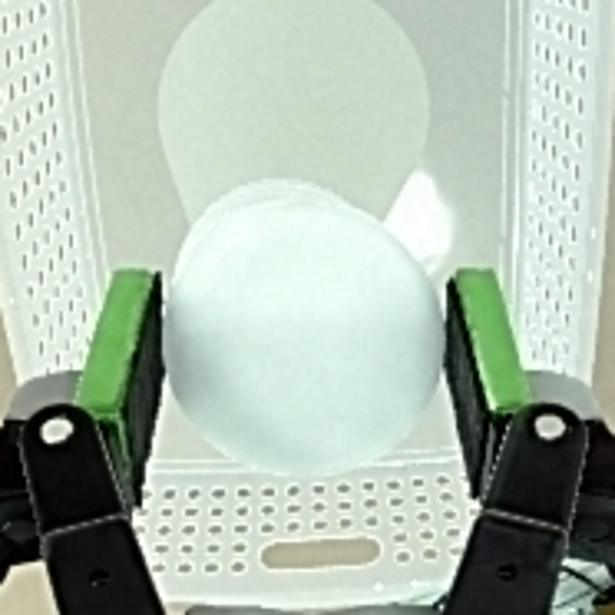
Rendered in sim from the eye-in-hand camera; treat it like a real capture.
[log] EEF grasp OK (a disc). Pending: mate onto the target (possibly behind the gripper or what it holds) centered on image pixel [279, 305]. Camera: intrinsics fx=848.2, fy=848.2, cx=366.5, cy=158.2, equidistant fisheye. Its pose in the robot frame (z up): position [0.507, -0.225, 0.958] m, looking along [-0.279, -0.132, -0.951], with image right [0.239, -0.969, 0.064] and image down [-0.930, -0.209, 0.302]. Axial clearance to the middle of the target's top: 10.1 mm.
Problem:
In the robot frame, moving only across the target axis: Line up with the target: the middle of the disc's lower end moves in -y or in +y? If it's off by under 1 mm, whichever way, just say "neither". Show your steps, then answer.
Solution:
Move right ≈ -5.0 mm, along [0.17, -0.98, 0.00]
Move away from the camera ≈ -0.4 mm, along [-0.98, -0.17, 0.00]
y: -5.0 × -0.98 + -0.4 × -0.17 = 5.0 mm
Answer: +y

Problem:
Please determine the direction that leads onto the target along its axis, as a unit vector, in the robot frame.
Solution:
[0.00, 0.00, -1.00]

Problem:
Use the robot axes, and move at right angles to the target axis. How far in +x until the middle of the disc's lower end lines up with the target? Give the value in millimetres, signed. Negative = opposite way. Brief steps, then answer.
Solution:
Move right ≈ -5.0 mm, along [0.17, -0.98, 0.00]
Move away from the camera ≈ -0.4 mm, along [-0.98, -0.17, 0.00]
x: -5.0 × 0.17 + -0.4 × -0.98 = -0.5 mm
Answer: -0.5

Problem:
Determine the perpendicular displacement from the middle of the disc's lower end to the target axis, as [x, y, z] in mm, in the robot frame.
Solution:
[-0.4, 5.0, 0.0]

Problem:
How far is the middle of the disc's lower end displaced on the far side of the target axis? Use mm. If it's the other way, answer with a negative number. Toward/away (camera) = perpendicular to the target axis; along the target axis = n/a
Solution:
0.4

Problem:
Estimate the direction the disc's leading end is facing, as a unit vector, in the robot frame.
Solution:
[-0.29, -0.07, -0.95]

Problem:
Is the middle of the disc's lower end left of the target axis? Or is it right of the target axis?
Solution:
Right

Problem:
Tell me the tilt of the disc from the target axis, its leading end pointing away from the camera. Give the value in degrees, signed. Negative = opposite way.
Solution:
17

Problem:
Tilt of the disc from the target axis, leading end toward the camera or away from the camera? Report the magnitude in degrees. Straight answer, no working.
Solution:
Away, 17 degrees

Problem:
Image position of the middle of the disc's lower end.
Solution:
(303, 331)

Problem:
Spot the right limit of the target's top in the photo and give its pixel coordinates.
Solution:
(390, 308)

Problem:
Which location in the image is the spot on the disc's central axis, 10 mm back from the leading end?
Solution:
(303, 342)

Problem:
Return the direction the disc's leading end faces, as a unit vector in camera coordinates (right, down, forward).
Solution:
[-0.07, 0.00, 1.00]

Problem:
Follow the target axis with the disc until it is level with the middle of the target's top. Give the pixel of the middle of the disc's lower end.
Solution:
(304, 307)

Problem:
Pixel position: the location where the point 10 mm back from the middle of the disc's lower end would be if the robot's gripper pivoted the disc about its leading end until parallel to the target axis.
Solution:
(303, 357)

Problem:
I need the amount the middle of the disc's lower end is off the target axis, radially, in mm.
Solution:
5.0 mm
